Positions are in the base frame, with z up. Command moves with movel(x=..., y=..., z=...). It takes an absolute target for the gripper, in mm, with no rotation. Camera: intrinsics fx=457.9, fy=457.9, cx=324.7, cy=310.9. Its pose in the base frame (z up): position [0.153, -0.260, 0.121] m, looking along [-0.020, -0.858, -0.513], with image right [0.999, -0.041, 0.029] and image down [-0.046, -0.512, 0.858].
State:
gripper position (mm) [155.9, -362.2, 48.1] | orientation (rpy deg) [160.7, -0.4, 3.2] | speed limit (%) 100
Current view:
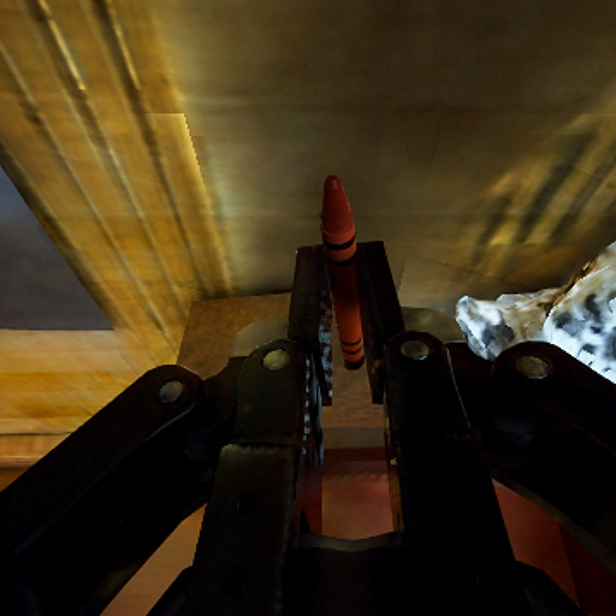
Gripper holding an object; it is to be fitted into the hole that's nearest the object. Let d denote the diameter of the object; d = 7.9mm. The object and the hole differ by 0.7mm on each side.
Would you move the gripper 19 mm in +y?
movel(x=155.9, y=-343.2, z=48.1)
